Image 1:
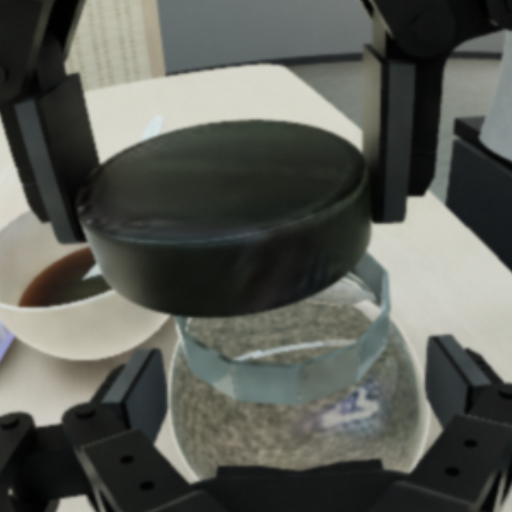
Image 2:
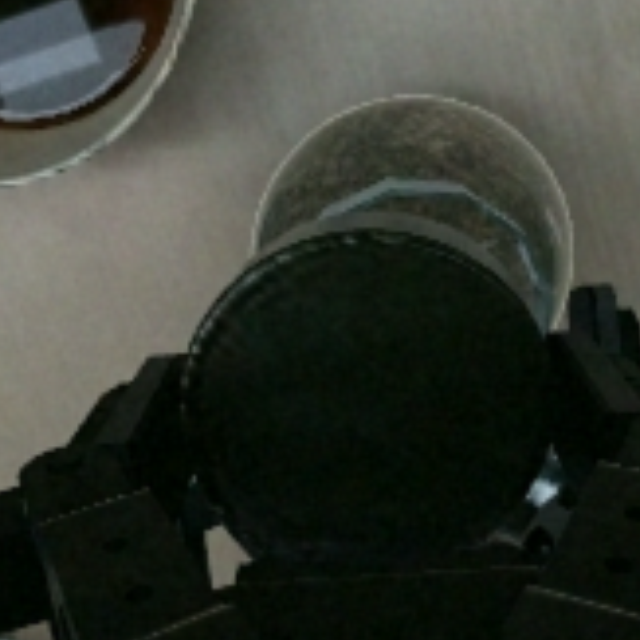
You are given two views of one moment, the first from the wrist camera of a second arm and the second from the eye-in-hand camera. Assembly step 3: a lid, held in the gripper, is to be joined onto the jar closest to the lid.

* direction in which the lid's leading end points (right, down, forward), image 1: [0.04, 0.80, 0.60]
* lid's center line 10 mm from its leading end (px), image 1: (227, 191)
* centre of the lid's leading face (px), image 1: (232, 227)
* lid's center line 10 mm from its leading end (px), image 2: (374, 399)
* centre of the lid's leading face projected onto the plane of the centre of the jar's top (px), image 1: (241, 293)

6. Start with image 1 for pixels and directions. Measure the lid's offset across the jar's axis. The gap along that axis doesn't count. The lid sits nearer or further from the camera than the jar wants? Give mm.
Nearer, 2.1 mm.

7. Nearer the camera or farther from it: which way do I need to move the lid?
Farther from it.
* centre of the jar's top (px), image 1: (280, 285)
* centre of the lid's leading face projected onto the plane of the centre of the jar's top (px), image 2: (369, 341)
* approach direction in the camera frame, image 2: [-0.03, -0.28, 0.96]
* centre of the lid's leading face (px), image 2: (372, 378)
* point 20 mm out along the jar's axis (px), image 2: (424, 359)
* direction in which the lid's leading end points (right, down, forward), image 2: [-0.03, -0.28, 0.96]
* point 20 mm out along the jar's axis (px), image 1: (275, 221)
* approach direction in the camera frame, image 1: [0.04, 0.80, 0.60]

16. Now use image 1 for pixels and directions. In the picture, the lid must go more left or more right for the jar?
More right

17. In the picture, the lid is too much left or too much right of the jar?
Too much left
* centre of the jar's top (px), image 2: (415, 325)
